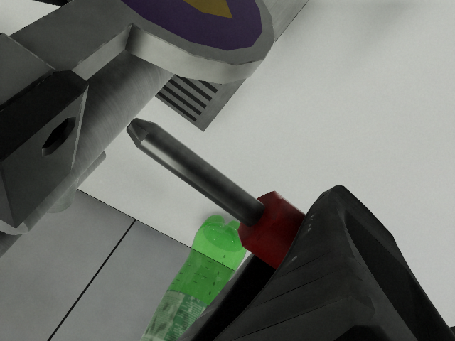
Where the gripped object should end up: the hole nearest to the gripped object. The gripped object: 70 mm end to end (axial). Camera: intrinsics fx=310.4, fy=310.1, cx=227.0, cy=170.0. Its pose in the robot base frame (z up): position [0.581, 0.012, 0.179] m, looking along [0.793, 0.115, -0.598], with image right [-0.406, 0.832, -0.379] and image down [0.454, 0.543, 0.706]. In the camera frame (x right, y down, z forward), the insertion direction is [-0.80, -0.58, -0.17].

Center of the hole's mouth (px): x=57, y=135
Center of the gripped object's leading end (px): x=130, y=123
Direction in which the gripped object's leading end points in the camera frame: [-0.77, -0.58, -0.26]
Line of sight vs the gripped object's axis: 86 degrees
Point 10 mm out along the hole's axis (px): x=102, y=165
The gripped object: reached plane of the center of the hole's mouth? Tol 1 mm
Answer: No
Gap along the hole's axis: 9 mm
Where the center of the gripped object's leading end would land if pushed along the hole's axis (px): x=89, y=94
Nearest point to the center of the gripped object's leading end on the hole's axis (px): x=100, y=163
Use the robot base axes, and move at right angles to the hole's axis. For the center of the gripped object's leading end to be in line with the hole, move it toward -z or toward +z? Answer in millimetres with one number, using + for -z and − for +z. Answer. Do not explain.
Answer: -8
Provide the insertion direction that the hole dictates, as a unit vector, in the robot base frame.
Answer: [-0.07, -1.00, 0.00]
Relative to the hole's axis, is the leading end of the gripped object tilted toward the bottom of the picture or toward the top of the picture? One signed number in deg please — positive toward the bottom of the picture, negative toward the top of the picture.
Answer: -1
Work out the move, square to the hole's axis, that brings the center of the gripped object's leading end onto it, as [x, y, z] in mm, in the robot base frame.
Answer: [5.4, -0.4, 8.4]
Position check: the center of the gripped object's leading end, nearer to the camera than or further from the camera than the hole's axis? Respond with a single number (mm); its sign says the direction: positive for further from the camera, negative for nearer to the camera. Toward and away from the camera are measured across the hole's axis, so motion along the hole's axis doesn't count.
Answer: 0
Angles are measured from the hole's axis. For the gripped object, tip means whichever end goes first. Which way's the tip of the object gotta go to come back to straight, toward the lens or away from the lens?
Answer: Away
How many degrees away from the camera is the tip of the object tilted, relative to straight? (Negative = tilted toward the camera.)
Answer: -5°
